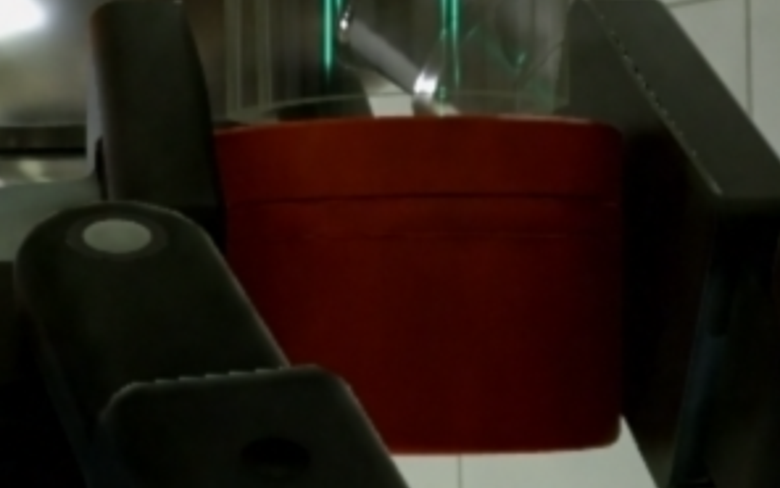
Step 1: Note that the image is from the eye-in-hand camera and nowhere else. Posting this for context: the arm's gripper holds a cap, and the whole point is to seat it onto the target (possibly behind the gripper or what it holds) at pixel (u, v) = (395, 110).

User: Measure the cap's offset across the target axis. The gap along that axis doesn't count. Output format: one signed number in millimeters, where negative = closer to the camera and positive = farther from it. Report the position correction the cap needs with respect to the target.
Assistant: 10.7
